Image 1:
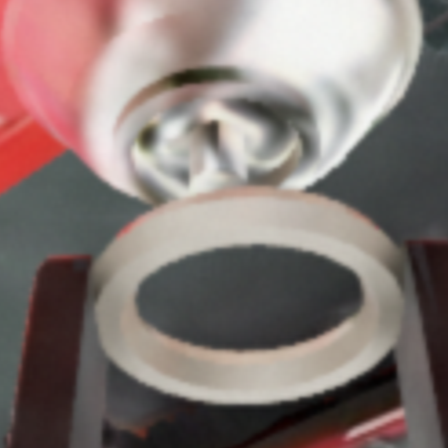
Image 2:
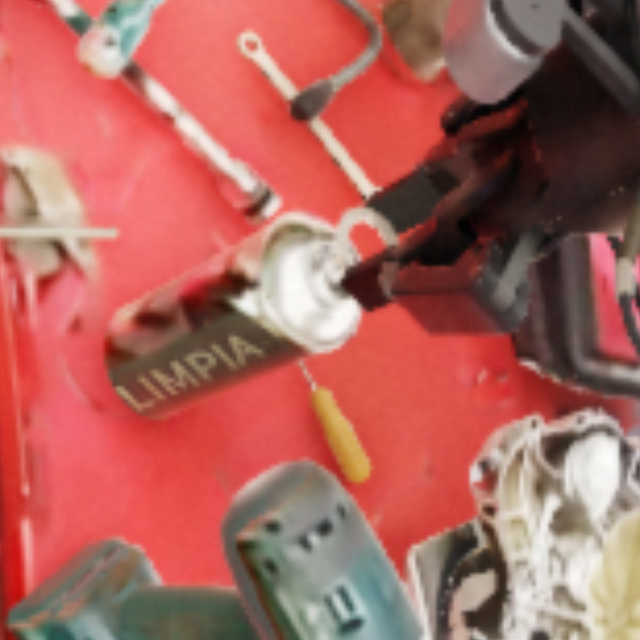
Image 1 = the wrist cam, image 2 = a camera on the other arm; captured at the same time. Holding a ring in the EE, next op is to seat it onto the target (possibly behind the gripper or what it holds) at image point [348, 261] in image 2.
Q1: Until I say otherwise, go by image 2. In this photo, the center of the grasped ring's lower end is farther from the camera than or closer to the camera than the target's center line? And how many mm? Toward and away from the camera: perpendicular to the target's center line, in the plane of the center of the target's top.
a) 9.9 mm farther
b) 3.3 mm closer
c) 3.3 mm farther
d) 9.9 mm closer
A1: b

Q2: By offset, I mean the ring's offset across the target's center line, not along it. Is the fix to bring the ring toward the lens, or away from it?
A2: Away from the lens, 3.3 mm.

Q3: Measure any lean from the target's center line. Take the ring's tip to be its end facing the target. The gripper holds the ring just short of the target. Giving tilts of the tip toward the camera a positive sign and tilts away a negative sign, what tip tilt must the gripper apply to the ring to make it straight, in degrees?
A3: -2°

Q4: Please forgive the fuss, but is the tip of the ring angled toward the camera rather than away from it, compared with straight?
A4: Yes

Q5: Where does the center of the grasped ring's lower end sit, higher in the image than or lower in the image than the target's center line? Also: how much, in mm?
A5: lower, 1.2 mm

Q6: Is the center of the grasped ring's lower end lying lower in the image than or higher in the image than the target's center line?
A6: lower

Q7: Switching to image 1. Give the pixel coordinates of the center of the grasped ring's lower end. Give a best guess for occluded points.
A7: (248, 283)

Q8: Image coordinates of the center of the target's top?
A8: (218, 187)

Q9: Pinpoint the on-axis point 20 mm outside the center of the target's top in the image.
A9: (223, 321)

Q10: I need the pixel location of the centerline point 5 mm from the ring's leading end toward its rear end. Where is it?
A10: (250, 319)

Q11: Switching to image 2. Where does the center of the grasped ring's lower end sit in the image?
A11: (365, 255)

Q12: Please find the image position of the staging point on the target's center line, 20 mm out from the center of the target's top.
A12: (376, 246)

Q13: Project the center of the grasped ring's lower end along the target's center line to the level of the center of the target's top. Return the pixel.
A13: (344, 266)

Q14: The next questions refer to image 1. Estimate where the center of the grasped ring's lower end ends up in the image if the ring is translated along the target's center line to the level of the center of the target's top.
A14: (243, 189)
